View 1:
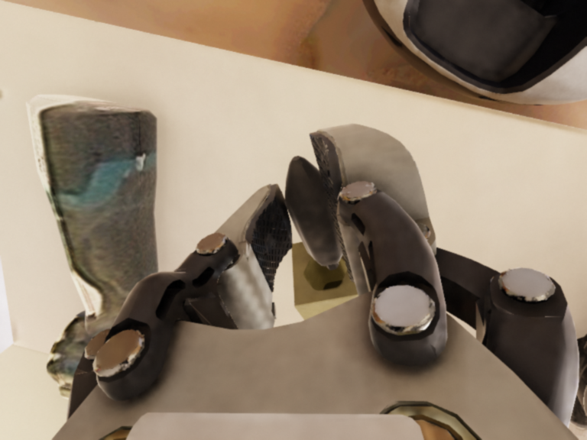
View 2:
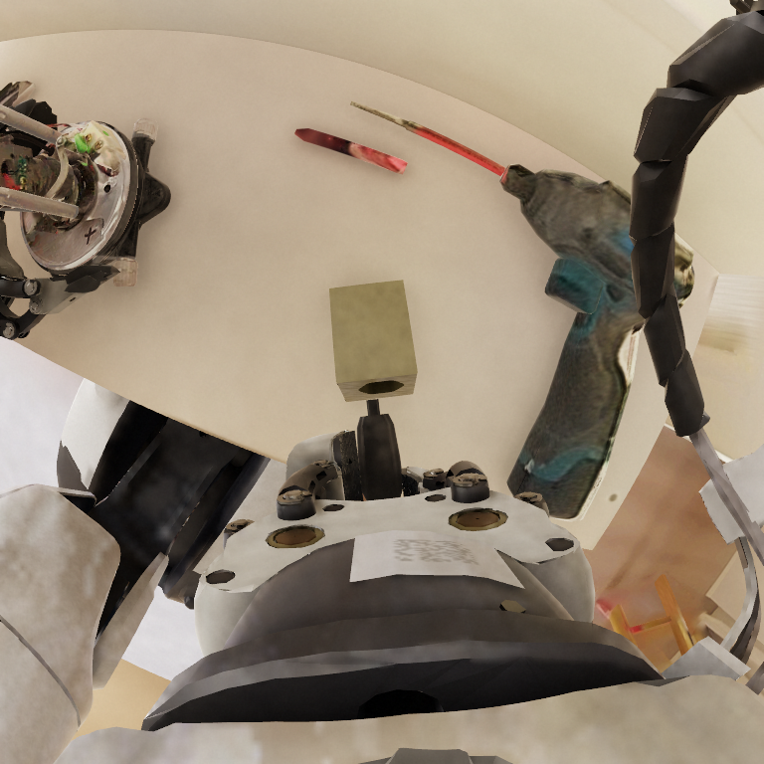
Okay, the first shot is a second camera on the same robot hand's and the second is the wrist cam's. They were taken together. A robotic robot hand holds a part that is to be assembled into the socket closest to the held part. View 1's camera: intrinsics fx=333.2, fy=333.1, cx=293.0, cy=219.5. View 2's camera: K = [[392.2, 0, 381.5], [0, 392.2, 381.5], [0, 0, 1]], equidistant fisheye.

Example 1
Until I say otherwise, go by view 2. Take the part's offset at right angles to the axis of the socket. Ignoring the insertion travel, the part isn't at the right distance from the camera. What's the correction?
Move it farther from the camera.

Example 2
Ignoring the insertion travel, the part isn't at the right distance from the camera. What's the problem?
It's too close to the camera.

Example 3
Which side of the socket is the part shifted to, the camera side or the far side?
The camera side, 1.6 mm.

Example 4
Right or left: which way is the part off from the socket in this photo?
It's off to the left.

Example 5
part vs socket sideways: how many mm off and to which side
4.7 mm, left

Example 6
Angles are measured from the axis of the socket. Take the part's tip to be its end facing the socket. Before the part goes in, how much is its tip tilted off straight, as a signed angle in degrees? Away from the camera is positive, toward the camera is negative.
-12°

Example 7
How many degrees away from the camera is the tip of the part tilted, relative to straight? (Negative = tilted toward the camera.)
-12°

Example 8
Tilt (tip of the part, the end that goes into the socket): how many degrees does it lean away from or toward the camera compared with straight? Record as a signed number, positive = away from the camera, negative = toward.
-12°
